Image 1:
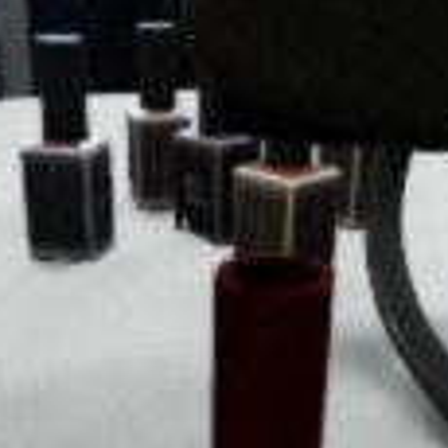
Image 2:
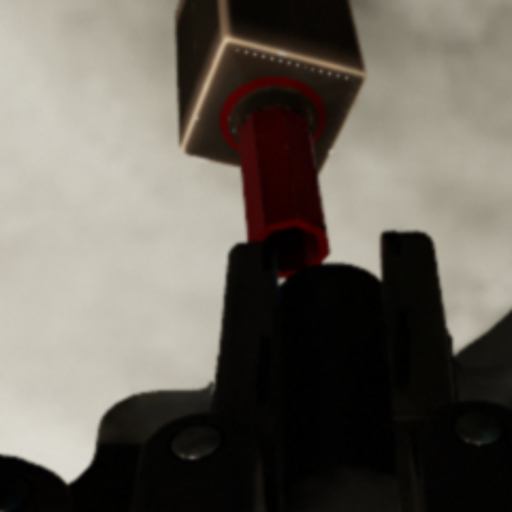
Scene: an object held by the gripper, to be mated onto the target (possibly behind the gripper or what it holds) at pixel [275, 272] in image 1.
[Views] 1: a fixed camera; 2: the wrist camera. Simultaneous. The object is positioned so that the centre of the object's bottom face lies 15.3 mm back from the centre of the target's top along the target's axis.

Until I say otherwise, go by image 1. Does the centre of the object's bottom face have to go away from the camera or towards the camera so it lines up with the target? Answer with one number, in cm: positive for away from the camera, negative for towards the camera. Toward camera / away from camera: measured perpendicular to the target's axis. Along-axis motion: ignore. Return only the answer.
0.5
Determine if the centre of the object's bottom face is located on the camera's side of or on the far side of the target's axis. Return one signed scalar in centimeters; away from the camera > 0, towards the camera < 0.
-0.5
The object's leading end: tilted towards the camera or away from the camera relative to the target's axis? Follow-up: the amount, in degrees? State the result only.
Towards, 3°
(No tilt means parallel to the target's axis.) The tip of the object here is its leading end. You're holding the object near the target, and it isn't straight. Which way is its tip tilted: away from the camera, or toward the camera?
toward
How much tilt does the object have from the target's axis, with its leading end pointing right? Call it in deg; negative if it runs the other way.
-2
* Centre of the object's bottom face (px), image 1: (301, 130)
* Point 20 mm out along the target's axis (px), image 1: (283, 66)
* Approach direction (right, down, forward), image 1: [-0.03, 0.91, 0.41]
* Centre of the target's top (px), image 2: (289, 249)
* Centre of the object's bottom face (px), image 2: (330, 304)
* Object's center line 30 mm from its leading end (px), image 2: (343, 477)
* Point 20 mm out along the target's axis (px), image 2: (301, 347)
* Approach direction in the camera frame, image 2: [-0.13, -0.66, 0.74]
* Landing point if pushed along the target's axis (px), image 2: (319, 231)
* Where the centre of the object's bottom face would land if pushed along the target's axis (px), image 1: (293, 293)
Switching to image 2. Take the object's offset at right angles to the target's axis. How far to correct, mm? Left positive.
5 mm
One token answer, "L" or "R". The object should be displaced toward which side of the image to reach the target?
L
